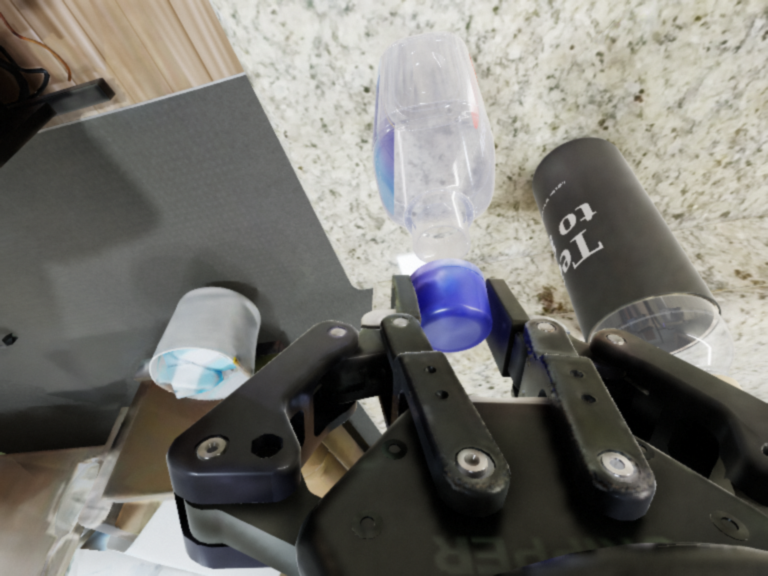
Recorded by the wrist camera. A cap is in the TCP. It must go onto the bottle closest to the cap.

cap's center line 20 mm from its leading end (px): x=450, y=326
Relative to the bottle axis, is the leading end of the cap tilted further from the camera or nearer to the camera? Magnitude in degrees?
nearer, 1°
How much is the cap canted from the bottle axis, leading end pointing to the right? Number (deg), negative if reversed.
-1
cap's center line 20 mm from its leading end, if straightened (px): x=449, y=325
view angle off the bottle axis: 43°
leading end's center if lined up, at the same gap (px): x=445, y=287
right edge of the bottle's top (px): x=470, y=242
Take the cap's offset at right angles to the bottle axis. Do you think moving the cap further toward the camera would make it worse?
Yes
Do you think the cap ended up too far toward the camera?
Yes
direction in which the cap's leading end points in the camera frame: [-0.01, -0.76, 0.65]
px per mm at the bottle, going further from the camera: 1.7
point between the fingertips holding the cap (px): x=443, y=298
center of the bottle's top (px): x=441, y=245
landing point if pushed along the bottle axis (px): x=441, y=242
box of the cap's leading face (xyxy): [407, 257, 484, 308]
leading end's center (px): x=445, y=285
